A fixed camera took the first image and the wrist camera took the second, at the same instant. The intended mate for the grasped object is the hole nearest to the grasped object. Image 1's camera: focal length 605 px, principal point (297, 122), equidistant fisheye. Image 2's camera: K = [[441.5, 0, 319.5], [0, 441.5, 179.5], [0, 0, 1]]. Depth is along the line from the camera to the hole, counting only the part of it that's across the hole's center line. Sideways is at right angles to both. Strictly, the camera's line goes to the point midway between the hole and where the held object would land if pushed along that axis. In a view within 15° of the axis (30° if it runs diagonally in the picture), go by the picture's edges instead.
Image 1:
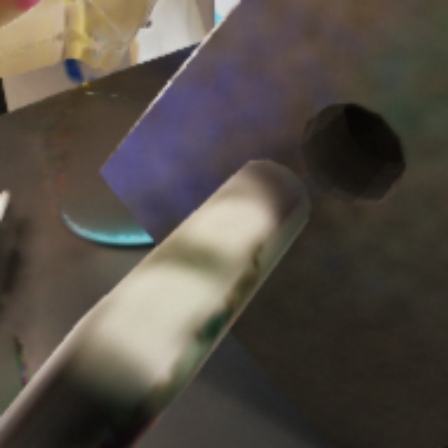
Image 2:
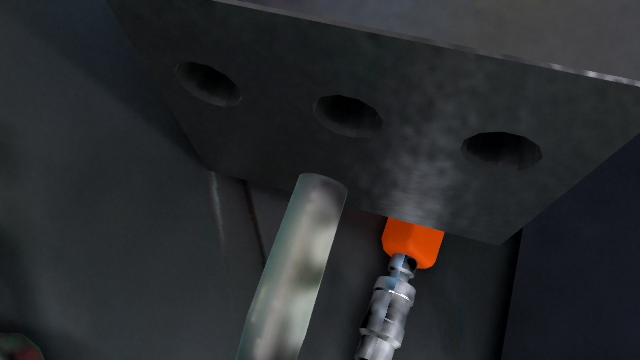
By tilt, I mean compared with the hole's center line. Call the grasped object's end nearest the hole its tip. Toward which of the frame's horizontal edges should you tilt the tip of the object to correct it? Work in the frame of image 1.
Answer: Toward the bottom edge

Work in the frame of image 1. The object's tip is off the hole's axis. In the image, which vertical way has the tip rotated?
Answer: Up

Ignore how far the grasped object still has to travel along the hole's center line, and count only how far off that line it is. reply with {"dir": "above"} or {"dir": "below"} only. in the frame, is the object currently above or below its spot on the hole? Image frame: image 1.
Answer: {"dir": "above"}

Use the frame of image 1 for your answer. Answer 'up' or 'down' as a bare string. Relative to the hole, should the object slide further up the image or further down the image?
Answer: down

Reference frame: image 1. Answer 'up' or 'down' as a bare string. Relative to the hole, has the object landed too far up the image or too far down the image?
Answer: up
